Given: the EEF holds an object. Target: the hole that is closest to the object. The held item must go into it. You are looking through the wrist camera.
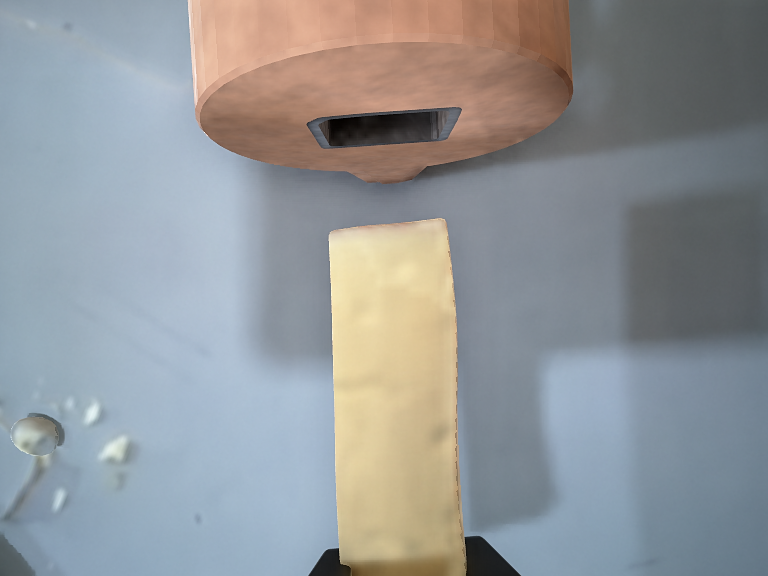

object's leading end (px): (390, 223)
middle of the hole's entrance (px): (384, 130)
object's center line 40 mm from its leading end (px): (411, 505)
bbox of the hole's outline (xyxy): [318, 111, 448, 146]
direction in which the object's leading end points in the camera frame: [-0.07, -1.00, -0.01]
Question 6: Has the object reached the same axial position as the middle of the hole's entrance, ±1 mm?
no
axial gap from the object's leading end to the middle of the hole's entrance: 16.2 mm
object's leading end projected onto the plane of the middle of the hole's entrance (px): (383, 106)
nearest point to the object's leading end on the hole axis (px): (390, 230)
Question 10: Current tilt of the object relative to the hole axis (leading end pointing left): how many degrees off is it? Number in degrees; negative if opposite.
1
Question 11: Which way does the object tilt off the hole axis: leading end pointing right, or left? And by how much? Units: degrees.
left, 1°
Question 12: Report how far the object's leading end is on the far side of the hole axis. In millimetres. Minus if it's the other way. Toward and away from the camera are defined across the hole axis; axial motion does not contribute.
-10.1
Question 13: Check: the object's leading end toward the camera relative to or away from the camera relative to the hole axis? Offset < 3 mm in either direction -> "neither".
toward
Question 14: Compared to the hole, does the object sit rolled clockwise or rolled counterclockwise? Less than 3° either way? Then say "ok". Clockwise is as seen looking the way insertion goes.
counterclockwise
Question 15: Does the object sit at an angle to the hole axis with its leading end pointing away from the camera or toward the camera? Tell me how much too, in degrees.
0°
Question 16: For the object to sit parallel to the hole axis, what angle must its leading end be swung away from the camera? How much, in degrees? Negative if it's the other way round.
0
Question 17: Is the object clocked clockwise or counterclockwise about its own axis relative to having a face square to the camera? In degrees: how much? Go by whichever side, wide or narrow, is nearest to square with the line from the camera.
counterclockwise, 8°
